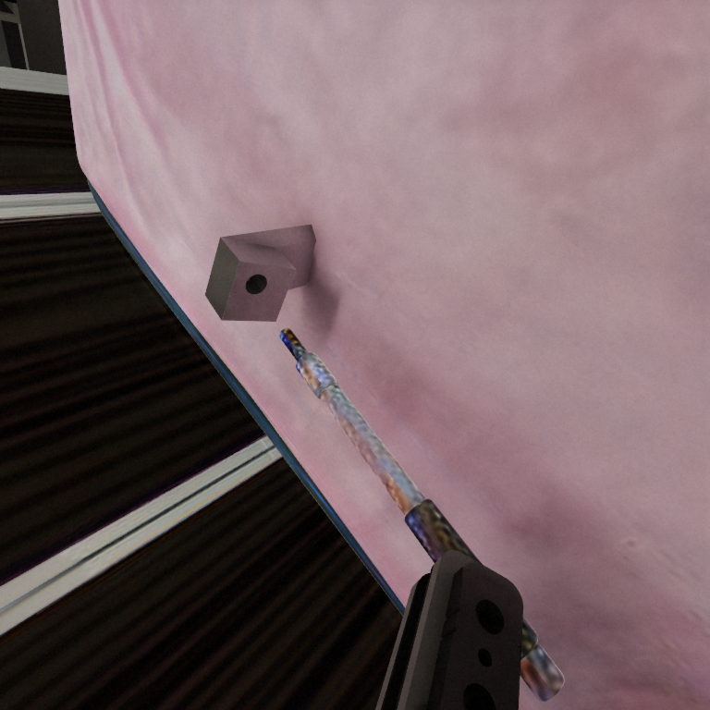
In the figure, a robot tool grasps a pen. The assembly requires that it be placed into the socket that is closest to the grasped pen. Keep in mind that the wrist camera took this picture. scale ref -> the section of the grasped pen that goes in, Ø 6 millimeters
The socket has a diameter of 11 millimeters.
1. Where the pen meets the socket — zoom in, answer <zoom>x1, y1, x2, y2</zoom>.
<zoom>190, 220, 360, 390</zoom>
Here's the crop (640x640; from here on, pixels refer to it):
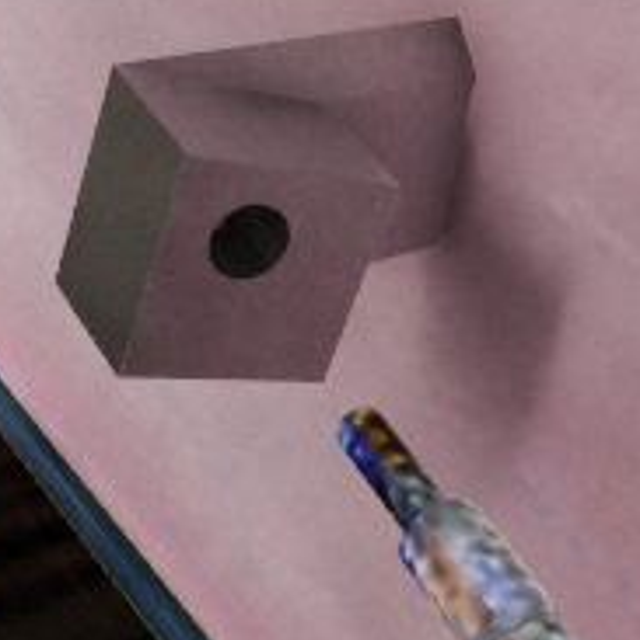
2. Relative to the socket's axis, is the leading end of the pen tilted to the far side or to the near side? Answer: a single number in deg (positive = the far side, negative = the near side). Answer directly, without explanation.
-1
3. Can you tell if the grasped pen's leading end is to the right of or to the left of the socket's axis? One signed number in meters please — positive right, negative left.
-0.0037
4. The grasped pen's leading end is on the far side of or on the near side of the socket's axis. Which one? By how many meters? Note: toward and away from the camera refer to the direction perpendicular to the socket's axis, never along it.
Far side, 0.0018 m
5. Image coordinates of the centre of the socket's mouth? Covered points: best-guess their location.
(249, 242)
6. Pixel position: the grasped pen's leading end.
(356, 423)
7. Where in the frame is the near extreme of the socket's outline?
(227, 214)
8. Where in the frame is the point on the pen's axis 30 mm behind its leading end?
(486, 596)
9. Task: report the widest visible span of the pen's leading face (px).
52 px
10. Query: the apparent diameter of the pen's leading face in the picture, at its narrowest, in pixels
34 px
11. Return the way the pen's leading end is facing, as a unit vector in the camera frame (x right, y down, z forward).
[-0.56, -0.64, 0.53]
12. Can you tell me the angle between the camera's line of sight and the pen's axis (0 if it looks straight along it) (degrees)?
49°
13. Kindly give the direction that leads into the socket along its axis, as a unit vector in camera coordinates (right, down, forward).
[-0.57, -0.62, 0.54]
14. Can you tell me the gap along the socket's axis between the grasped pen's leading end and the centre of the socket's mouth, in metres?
0.0343 m
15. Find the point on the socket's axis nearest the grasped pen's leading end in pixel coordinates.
(375, 395)
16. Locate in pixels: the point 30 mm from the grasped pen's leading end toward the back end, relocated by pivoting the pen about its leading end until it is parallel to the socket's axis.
(489, 591)
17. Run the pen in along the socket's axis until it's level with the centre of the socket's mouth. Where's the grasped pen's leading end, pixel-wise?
(233, 268)
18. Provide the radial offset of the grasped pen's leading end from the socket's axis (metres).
0.0041 m
